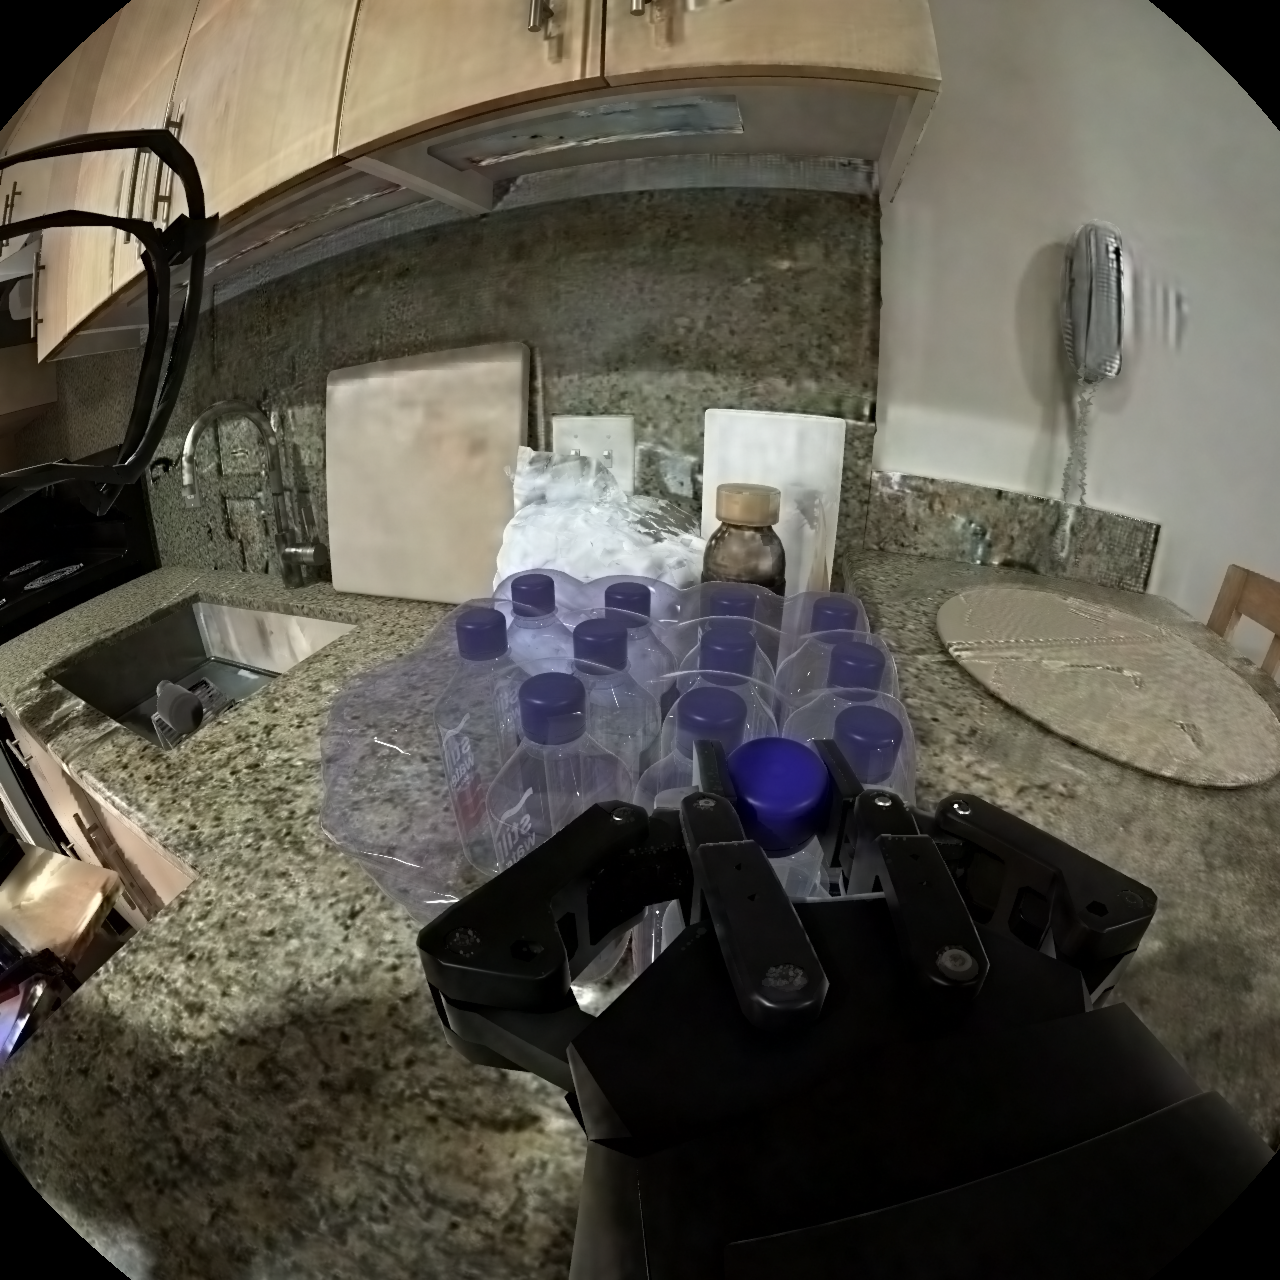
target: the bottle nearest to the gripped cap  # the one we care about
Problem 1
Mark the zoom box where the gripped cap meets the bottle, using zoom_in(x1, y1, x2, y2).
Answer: zoom_in(670, 710, 890, 930)
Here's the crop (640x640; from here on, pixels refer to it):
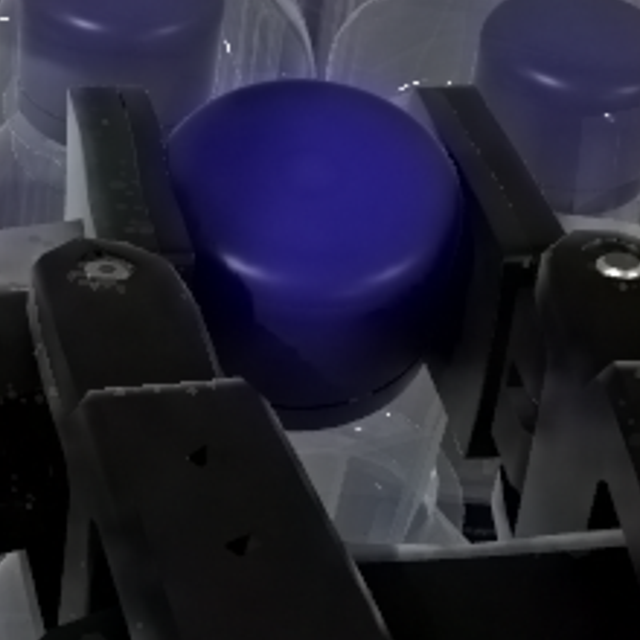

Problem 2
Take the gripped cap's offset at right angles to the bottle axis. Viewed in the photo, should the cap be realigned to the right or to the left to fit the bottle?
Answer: Right

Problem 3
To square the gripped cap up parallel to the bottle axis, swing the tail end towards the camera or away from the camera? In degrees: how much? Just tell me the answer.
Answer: Away, 9.4°

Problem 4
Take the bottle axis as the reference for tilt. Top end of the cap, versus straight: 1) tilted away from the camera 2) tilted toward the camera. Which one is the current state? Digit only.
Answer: 2

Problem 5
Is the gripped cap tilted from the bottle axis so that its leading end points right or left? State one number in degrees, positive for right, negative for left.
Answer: 0.2

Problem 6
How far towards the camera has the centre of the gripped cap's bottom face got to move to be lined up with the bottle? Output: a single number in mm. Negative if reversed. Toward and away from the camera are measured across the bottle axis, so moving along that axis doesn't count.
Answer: 1.6
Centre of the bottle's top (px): [343, 369]
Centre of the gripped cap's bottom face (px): [287, 313]
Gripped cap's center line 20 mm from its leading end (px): [310, 175]
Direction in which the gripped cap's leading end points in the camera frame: [0.05, 0.84, 0.55]
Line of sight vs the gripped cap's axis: 39.2°
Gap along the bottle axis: 4.6 mm
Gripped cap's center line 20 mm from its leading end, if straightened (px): [316, 152]
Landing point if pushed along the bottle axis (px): [280, 347]
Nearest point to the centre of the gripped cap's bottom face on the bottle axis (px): [351, 336]
